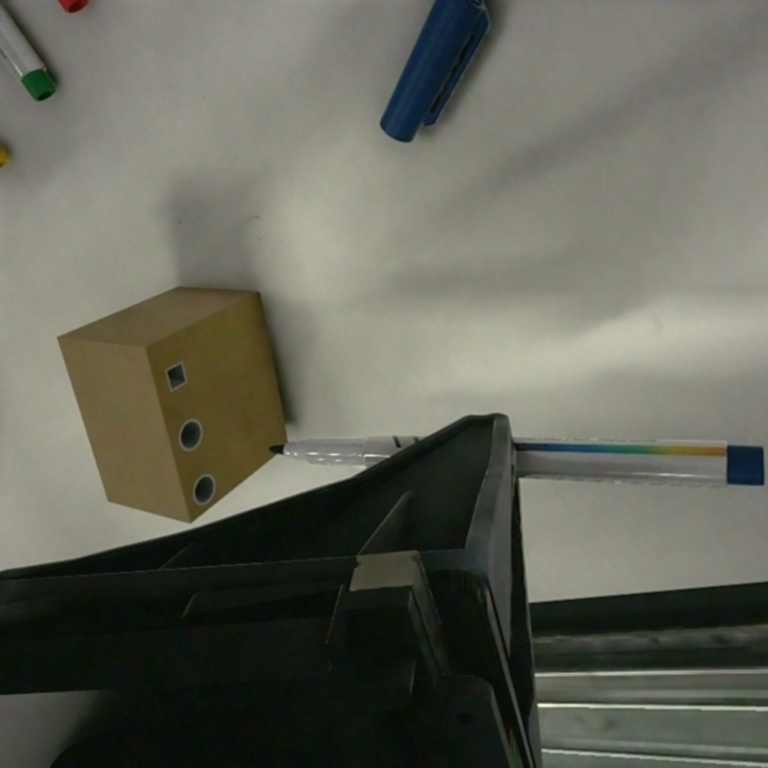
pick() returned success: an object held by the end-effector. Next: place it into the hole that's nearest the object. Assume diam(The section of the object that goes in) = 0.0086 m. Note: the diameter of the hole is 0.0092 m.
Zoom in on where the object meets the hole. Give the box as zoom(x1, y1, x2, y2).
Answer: zoom(150, 330, 390, 570)
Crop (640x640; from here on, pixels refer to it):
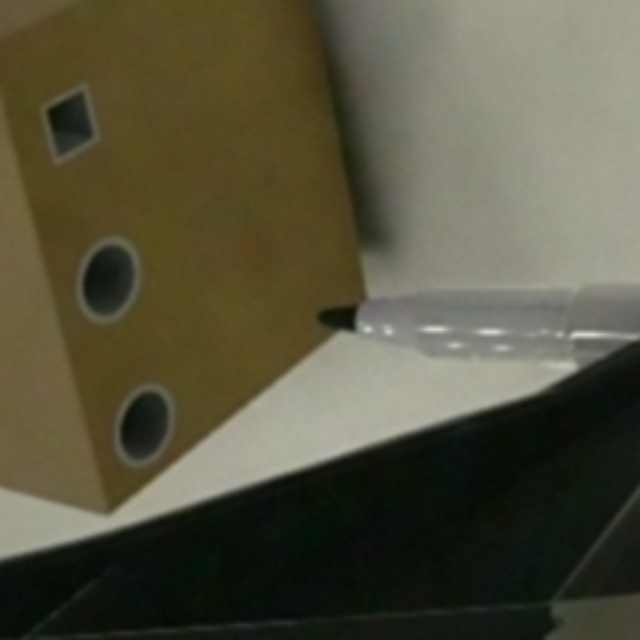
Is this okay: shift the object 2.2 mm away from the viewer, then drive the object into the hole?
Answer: Not yet. Swing the object's back end 7° toward the bottom of the picture, pivoting on its leading end. Then make that move, and push it straight in.
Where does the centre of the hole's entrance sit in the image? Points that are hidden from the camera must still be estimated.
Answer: (109, 280)
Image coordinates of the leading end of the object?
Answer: (317, 317)
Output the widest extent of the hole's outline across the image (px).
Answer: 74 px
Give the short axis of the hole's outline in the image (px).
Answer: 51 px
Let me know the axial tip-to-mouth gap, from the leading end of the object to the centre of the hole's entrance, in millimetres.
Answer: 34.8 mm
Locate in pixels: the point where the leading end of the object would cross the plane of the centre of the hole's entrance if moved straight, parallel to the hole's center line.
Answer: (97, 276)
